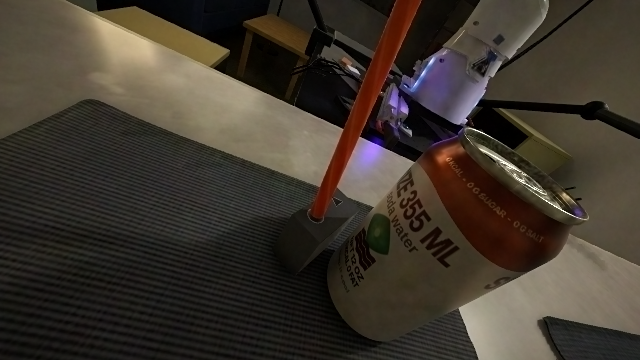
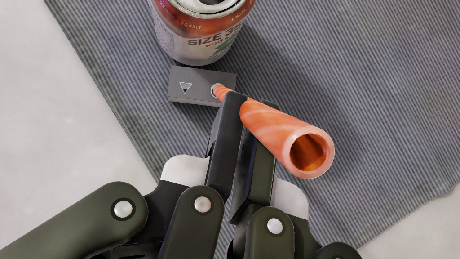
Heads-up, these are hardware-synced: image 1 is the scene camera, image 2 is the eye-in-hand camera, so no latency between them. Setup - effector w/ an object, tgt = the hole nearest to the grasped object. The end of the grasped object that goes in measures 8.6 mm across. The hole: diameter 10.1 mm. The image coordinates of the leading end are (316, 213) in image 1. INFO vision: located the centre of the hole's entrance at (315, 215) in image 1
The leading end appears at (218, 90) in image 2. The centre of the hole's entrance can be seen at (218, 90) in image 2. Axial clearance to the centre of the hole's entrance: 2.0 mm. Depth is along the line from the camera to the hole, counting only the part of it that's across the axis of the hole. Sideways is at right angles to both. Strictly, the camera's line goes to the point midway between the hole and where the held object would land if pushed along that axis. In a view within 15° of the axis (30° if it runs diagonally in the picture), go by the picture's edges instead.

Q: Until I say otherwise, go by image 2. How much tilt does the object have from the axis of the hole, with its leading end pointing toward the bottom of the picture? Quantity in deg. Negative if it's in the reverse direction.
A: -9
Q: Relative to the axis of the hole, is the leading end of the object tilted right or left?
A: right
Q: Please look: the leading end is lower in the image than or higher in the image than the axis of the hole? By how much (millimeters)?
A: lower, 0.1 mm
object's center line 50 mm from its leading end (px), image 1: (348, 140)
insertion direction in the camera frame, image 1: [-0.42, 0.69, 0.59]
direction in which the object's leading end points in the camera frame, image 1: [-0.32, 0.80, 0.52]
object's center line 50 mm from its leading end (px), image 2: (223, 94)
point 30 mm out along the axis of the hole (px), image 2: (222, 85)
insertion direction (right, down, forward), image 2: [-0.14, 0.01, 0.99]
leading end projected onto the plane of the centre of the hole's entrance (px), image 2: (218, 90)
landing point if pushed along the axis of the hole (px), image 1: (315, 215)
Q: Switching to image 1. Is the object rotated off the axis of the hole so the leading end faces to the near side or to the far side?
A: near side
